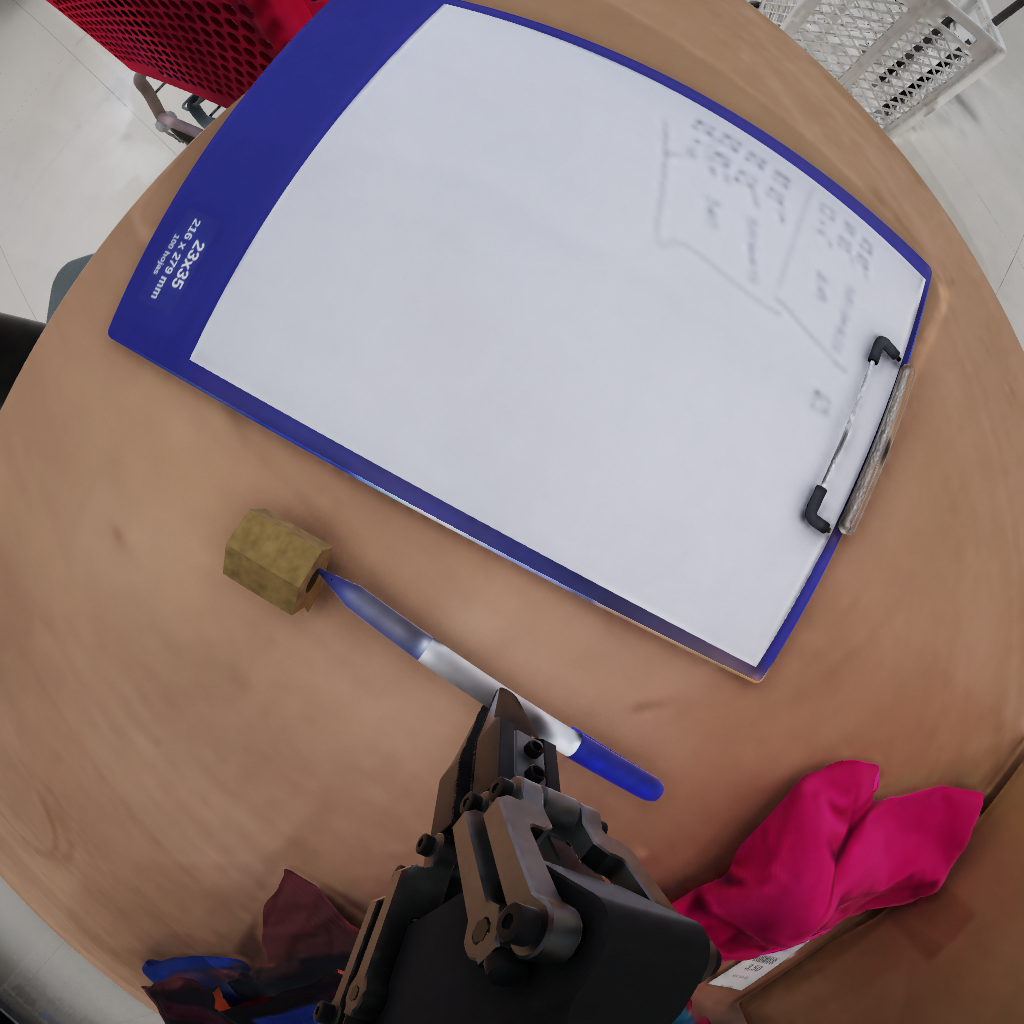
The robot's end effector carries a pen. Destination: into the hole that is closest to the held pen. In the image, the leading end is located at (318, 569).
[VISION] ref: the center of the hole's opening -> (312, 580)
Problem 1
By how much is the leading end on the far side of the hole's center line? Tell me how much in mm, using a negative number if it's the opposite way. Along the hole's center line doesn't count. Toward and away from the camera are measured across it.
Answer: -3.1

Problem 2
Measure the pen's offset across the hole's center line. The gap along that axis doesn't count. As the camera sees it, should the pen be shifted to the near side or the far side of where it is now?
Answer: the far side

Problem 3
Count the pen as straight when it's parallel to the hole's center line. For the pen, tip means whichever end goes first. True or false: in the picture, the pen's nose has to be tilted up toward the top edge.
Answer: False

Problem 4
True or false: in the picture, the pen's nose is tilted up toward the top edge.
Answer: True
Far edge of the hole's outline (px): (315, 581)
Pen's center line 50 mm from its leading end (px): (431, 652)
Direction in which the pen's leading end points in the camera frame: [-0.81, -0.59, -0.04]
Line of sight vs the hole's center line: 78 deg
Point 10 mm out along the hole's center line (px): (336, 593)

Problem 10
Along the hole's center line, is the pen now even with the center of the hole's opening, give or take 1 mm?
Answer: Yes
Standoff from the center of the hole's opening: 0.4 mm
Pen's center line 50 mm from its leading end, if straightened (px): (441, 635)
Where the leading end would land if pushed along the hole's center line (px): (317, 568)
